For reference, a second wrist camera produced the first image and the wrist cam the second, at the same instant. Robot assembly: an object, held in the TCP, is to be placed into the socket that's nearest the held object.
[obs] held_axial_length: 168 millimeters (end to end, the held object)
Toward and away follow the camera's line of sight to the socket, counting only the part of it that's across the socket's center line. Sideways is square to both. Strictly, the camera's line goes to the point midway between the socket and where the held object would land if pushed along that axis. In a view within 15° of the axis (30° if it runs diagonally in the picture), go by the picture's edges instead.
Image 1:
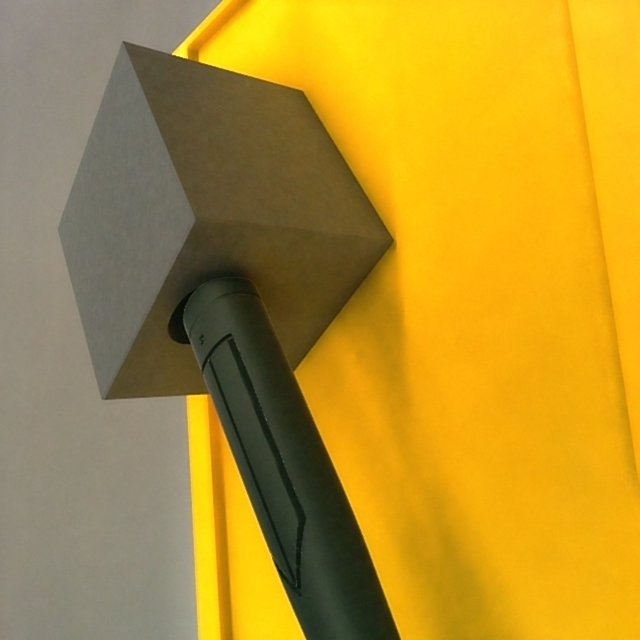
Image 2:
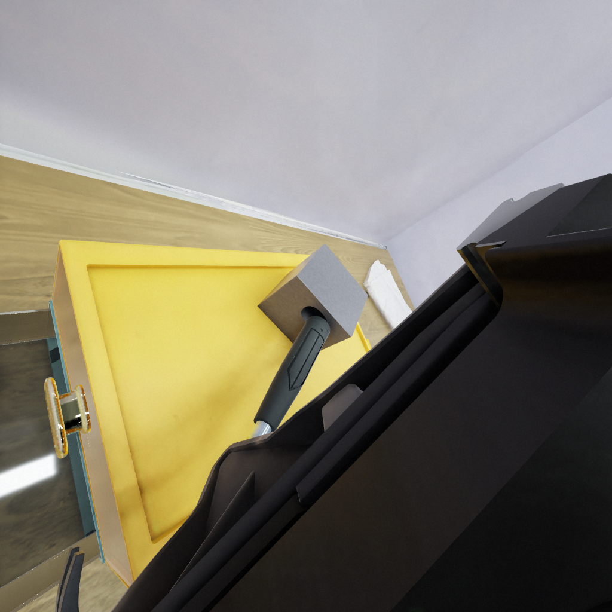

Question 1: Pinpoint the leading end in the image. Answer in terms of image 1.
[217, 299]

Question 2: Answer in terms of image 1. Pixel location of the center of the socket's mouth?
[209, 314]

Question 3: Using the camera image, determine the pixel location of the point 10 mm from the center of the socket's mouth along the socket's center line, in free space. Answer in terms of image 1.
[223, 350]

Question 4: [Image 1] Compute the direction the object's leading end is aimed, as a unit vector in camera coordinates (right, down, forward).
[-0.38, -0.77, 0.52]

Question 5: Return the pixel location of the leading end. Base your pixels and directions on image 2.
[319, 324]

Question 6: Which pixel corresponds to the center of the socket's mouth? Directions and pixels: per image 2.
[314, 318]

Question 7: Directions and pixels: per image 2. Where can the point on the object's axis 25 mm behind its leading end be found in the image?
[306, 347]

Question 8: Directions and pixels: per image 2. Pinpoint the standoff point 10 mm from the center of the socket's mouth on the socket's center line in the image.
[308, 326]

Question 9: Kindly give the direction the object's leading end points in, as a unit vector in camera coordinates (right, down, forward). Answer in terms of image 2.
[0.37, -0.55, 0.75]

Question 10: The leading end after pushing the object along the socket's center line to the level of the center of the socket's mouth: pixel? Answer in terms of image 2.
[319, 323]

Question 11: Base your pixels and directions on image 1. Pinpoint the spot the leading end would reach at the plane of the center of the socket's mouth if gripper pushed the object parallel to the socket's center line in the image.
[216, 296]

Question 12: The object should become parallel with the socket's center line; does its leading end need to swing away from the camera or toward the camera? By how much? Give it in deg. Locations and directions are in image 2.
0 deg

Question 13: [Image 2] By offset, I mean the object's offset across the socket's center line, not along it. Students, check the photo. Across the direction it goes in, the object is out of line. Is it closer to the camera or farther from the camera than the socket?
Farther

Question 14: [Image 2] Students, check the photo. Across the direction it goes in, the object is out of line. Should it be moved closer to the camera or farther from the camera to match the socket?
Closer

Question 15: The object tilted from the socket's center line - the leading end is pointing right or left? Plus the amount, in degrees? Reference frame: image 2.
0 deg

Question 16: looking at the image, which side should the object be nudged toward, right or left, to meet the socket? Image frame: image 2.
left
